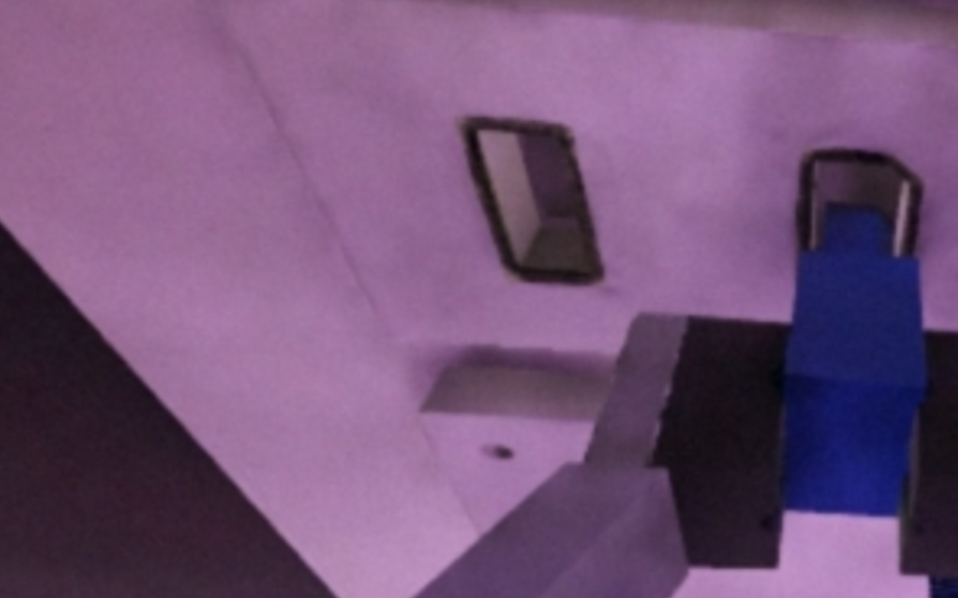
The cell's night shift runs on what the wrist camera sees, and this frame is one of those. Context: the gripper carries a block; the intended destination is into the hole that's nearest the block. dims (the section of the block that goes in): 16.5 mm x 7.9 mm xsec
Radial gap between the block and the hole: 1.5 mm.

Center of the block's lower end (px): [854, 258]
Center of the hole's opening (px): [857, 233]
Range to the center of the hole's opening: 8.8 cm
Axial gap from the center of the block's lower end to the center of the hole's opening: 2 mm
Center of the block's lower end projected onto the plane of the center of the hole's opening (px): [855, 244]
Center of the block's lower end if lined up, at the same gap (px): [856, 247]
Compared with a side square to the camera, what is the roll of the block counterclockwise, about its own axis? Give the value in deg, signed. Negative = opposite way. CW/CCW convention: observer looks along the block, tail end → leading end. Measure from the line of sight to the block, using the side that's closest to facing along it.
-2
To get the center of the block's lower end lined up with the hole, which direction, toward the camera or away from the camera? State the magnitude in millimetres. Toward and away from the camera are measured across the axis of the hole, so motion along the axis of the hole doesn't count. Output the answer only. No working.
Toward, 2 mm
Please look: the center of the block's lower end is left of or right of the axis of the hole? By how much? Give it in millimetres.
0 mm
